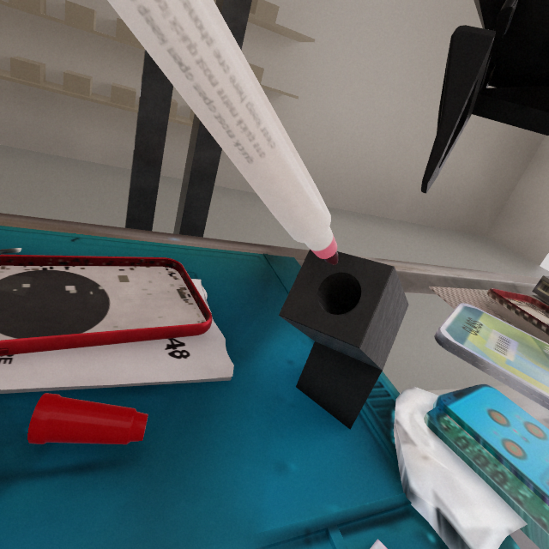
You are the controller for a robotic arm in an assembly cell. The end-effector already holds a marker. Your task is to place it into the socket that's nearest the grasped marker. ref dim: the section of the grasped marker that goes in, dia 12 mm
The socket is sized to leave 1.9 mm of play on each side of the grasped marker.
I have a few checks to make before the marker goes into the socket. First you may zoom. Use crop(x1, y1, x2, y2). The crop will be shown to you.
crop(220, 170, 420, 370)
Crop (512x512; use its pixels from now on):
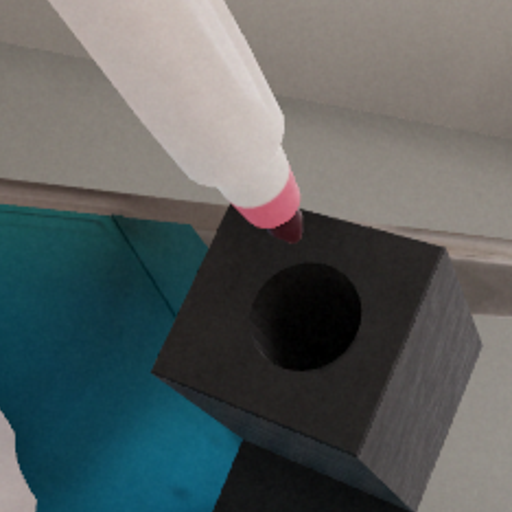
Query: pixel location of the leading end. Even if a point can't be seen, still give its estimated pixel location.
(295, 238)
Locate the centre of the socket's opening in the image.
(304, 315)
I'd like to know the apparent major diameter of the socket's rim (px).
116
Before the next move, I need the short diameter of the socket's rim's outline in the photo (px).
105
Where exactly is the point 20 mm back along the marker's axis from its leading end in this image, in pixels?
(235, 146)
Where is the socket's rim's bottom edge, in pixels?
(308, 370)
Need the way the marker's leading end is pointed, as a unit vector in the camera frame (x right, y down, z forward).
[0.44, 0.44, 0.78]
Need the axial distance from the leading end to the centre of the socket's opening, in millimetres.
20.5
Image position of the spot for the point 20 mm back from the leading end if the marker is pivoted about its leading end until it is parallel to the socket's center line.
(239, 157)
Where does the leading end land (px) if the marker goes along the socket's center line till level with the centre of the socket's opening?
(337, 299)
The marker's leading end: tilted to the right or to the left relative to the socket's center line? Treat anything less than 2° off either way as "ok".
ok
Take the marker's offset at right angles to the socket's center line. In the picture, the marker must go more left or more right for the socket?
More left
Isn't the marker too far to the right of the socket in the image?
Yes
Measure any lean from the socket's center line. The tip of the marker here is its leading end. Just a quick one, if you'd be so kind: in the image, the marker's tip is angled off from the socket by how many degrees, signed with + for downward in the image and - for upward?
+4.0°
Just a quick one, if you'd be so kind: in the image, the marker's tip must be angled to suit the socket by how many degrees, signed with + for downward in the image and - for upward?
-4.0°
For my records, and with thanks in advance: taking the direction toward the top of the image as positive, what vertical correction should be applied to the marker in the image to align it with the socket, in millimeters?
-1.6 mm
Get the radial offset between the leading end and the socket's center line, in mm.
5.1
